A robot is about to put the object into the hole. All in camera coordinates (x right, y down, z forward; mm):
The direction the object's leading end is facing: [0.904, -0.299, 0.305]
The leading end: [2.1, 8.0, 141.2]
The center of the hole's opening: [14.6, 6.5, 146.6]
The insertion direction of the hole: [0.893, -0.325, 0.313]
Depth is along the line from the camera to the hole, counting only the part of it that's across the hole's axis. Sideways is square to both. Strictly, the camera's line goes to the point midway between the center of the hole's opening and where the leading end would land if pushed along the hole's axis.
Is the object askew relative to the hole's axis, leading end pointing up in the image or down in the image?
down

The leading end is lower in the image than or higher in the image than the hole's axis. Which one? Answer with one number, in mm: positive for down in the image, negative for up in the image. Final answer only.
-2.8

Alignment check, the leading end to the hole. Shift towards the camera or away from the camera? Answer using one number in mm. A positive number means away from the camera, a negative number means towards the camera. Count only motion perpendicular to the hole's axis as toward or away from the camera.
1.4
